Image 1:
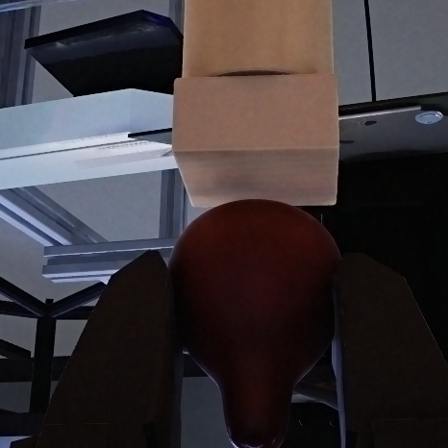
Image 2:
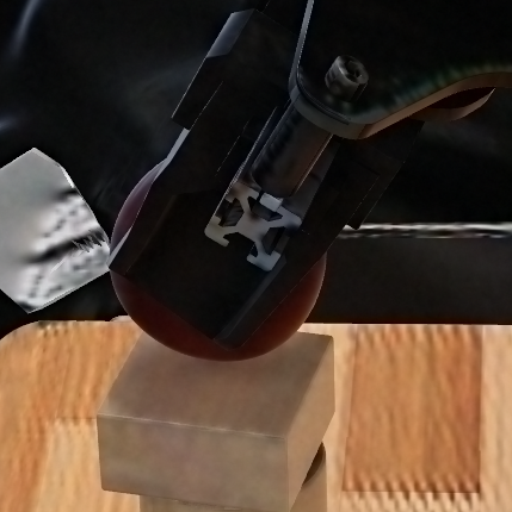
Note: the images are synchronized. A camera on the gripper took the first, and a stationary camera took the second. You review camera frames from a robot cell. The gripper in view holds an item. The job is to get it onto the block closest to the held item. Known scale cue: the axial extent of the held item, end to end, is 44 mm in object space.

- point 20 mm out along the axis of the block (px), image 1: (258, 284)
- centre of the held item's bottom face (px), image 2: (194, 313)
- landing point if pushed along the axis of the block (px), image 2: (197, 366)
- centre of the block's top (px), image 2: (216, 372)
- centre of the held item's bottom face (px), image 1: (254, 235)
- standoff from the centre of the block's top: 9.6 mm
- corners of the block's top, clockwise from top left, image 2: (150, 310), (336, 332), (286, 437), (93, 412)

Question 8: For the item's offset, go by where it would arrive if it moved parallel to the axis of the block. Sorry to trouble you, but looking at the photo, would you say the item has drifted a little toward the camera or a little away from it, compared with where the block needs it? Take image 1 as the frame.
away

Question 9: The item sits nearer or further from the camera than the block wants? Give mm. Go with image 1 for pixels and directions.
Further, 3.4 mm.
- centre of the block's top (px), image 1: (259, 180)
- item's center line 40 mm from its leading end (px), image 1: (256, 431)
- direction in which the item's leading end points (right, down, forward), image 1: [0.03, -0.74, 0.67]
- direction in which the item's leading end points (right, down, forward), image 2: [-0.30, 0.72, 0.63]

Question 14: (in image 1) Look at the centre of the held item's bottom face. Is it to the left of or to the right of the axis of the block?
left

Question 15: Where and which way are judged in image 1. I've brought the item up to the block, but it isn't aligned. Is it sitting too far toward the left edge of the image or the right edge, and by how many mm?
The left edge, 0.7 mm
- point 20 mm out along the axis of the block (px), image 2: (211, 260)
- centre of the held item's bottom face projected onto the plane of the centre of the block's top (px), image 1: (255, 187)

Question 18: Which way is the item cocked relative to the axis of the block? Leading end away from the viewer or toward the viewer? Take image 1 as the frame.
away
